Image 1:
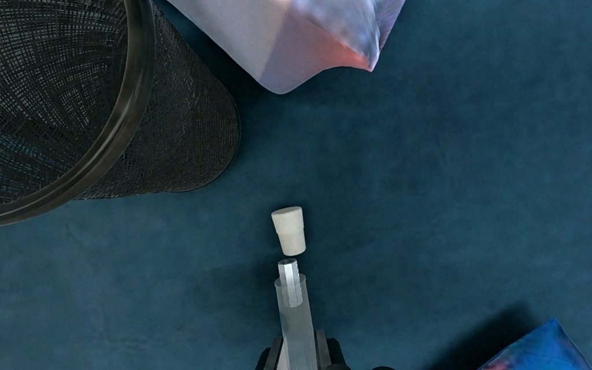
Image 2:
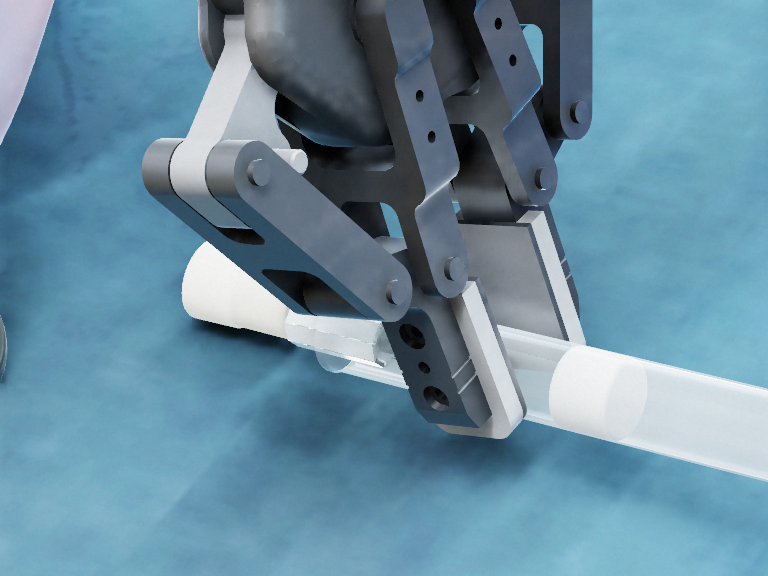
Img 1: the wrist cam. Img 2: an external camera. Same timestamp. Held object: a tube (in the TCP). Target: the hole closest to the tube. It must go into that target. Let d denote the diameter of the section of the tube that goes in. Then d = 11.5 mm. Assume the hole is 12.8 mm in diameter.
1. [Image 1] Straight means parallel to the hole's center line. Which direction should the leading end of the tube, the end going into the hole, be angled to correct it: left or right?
left
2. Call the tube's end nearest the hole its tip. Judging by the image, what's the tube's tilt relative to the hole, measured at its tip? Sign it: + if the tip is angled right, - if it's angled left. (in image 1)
3°
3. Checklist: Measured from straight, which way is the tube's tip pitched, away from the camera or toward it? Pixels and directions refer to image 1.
The tip is pitched 8° away from the camera.
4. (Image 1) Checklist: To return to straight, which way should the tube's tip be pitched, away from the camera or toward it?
The tip should be pitched 8° toward the camera.
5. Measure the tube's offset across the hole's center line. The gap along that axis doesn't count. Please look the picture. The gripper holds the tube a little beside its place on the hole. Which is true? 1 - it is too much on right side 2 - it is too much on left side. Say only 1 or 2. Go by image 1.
2
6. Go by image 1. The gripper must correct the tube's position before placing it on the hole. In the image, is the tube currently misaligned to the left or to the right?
To the left
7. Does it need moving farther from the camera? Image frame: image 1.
Yes.
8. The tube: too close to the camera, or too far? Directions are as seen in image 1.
Too close
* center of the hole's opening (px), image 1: (294, 250)
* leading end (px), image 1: (287, 261)
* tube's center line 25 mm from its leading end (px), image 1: (293, 303)
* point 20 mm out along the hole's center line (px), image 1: (300, 280)
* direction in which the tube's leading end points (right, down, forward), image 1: [-0.16, -0.98, 0.10]
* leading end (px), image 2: (301, 320)
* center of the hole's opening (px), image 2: (299, 309)
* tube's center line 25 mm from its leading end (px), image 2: (390, 342)
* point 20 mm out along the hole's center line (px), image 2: (372, 334)
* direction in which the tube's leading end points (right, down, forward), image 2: [-0.81, -0.19, 0.55]
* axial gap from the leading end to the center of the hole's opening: 4.6 mm
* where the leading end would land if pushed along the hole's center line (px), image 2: (284, 314)
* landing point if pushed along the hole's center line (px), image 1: (285, 254)
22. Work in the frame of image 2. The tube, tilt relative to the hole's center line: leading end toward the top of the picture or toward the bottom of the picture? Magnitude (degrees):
4° down
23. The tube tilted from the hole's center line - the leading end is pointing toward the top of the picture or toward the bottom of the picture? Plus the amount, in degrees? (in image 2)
4° down
